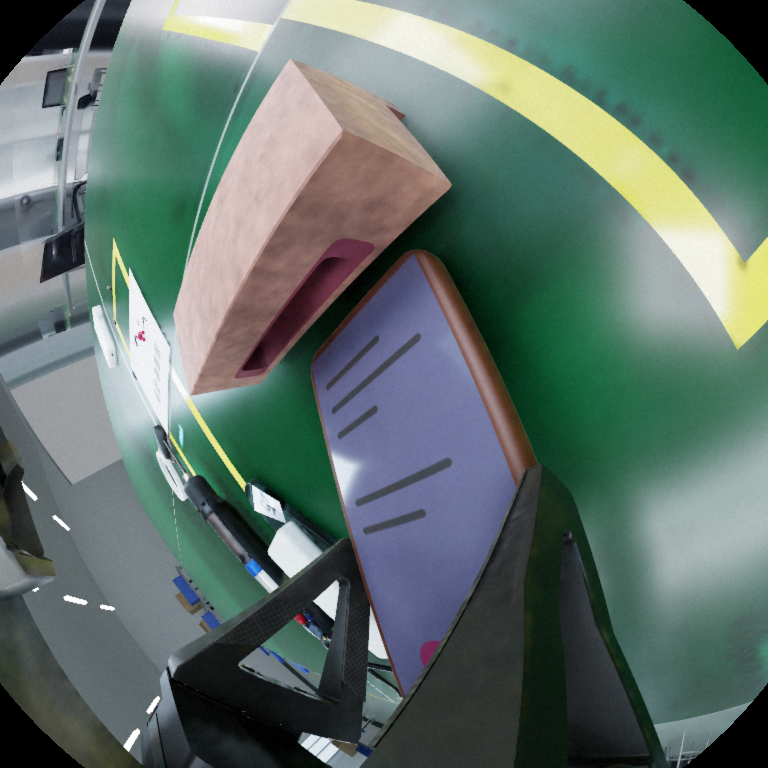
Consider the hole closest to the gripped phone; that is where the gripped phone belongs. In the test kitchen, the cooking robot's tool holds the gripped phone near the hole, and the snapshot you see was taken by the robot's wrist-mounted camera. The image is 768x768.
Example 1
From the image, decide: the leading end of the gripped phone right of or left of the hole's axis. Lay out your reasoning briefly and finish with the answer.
Leading end at (360, 309), hole at (287, 325)
Gap along the axis ≈ 6.2 mm
Pushed straight in, it lands at (354, 296)
Its miss has a component of 73.6 px right
Scale that way ≈ 2.63 px/mm
Offset = 73.6 / 2.63 = 28.0 mm
Answer: Right
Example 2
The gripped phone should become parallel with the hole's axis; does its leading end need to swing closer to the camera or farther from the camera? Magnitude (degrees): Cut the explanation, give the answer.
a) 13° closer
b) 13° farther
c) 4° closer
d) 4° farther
a
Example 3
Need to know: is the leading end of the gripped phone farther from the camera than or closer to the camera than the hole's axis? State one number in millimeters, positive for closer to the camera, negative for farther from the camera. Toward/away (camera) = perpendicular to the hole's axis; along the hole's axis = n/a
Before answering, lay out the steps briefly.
Leading end at (360, 309), hole at (287, 325)
Gap along the axis ≈ 6.2 mm
Pushed straight in, it lands at (354, 296)
Its miss has a component of 1.5 px closer to the camera
Scale that way ≈ 1.15 px/mm
Offset = 1.5 / 1.15 = 1.3 mm
Answer: +1.3
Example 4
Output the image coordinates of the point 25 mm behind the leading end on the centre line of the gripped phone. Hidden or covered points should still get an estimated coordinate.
(378, 365)
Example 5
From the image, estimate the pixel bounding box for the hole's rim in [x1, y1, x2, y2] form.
[240, 255, 360, 371]
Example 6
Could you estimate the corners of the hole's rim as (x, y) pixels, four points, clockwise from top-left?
(326, 255), (360, 260), (265, 368), (240, 371)
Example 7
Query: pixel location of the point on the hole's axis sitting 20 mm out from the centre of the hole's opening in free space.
(304, 371)
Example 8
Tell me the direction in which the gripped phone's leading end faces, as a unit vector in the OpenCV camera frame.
[-0.28, -0.87, 0.41]
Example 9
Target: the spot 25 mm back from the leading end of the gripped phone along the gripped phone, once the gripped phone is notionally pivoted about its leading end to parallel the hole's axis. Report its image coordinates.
(387, 369)
